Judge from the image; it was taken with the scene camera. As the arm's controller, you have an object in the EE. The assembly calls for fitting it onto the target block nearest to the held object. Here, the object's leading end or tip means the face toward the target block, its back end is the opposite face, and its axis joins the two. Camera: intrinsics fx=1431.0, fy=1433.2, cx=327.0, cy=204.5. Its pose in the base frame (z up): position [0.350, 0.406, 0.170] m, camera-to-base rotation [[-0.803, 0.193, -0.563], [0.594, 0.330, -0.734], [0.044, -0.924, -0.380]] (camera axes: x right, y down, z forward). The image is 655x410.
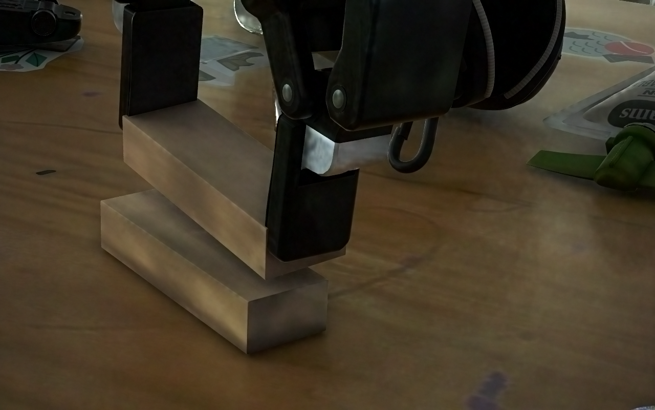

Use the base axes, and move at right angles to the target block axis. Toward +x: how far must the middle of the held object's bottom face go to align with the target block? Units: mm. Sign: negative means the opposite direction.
8.2
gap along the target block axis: 6.4 mm
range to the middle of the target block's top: 38.4 cm
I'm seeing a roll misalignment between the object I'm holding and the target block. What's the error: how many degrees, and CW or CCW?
2° CW
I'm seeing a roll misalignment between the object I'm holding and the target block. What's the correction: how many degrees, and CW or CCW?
2° CCW
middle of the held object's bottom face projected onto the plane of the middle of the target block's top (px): (228, 227)
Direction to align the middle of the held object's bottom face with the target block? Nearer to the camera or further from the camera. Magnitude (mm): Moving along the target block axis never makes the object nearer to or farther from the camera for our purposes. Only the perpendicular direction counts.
6.8 mm nearer
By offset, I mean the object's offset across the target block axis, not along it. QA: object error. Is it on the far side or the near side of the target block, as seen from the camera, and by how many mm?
Far side, 6.8 mm
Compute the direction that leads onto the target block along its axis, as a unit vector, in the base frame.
[0.00, 0.00, -1.00]
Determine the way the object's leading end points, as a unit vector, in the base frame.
[-0.07, -0.08, -0.99]
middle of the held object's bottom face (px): (228, 206)
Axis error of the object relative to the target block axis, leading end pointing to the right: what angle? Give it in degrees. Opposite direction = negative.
1
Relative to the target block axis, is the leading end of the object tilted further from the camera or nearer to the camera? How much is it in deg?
6 degrees further
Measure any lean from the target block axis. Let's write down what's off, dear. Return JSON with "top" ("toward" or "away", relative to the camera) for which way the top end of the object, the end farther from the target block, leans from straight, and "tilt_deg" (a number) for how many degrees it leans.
{"top": "toward", "tilt_deg": 6}
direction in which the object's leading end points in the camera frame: [-0.04, 0.88, 0.47]
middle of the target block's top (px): (208, 237)
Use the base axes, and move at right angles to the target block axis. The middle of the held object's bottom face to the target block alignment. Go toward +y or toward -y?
+y
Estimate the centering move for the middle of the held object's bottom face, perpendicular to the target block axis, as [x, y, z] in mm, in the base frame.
[8.2, 2.9, 0.0]
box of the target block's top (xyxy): [98, 183, 330, 302]
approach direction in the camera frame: [-0.04, 0.92, 0.38]
